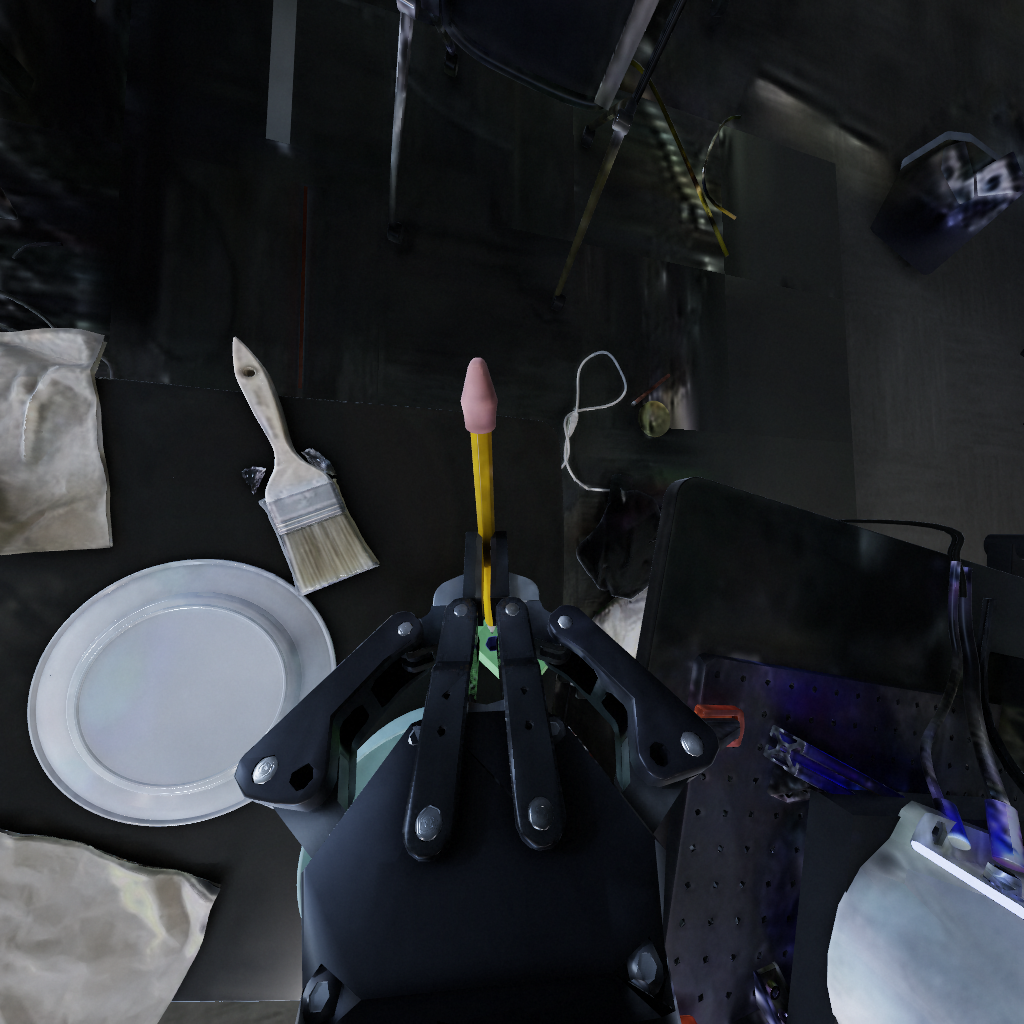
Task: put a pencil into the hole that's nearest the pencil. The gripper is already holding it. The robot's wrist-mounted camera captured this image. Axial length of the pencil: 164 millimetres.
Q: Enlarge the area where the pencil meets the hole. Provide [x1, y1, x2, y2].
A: [440, 580, 540, 680]
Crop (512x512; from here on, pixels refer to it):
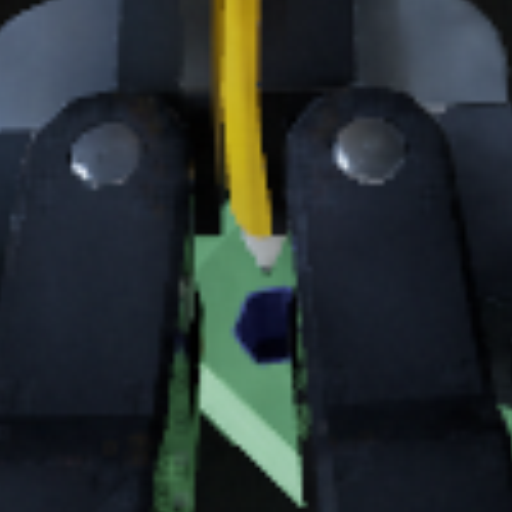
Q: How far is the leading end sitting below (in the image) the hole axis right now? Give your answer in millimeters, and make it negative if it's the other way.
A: -0.1
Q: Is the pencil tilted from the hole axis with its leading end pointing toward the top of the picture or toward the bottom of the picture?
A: down
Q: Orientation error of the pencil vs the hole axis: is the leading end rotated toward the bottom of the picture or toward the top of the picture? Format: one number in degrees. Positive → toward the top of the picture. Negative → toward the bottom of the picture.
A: -14
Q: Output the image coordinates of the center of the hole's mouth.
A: (272, 325)
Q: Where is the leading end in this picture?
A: (267, 273)
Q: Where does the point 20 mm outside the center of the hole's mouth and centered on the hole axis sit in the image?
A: (268, 282)
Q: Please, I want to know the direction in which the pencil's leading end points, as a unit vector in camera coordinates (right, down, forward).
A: [-0.01, 0.75, 0.66]
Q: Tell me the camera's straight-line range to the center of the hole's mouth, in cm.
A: 25.1 cm
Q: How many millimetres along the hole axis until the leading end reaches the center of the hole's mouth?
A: Unclear from nearly end-on: roughly 10 to 36 mm. A look from the side would help.
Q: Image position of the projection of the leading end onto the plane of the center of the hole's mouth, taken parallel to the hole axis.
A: (272, 324)
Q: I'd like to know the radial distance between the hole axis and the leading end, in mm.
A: 0.1
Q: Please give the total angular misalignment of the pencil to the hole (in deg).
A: 14
